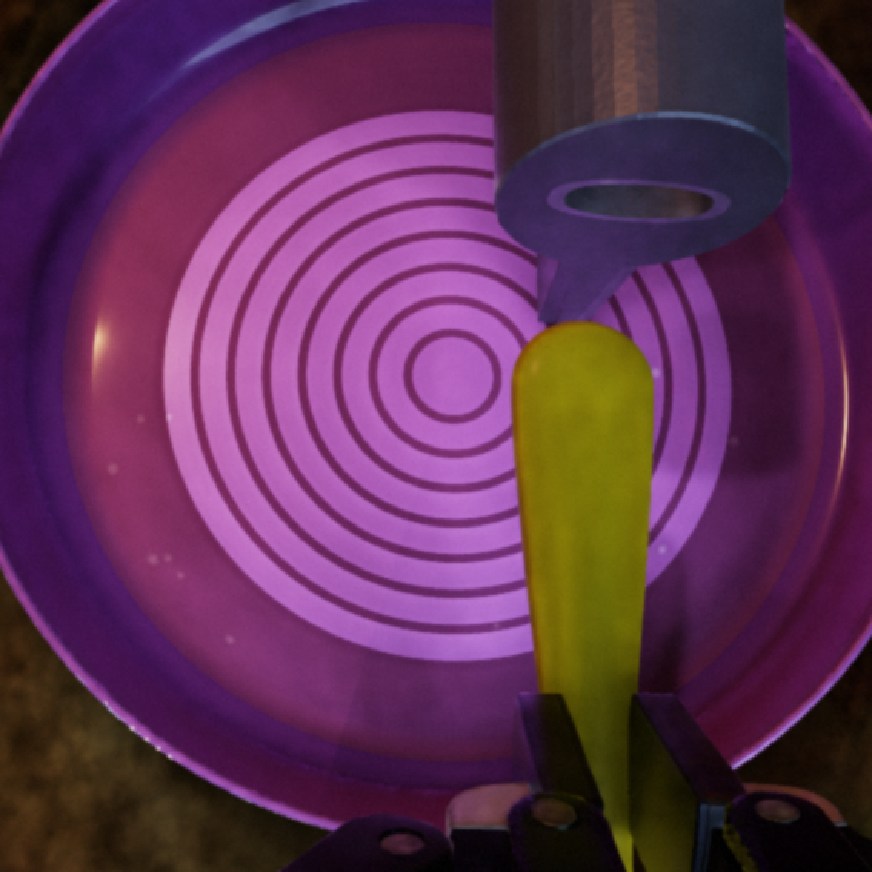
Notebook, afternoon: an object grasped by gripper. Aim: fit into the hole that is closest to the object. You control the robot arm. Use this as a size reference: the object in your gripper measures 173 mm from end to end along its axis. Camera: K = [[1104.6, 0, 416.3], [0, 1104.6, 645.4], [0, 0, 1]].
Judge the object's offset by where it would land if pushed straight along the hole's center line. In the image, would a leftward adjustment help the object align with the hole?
No
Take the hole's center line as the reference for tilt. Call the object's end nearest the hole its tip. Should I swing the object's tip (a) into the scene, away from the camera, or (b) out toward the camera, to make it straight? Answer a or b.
a
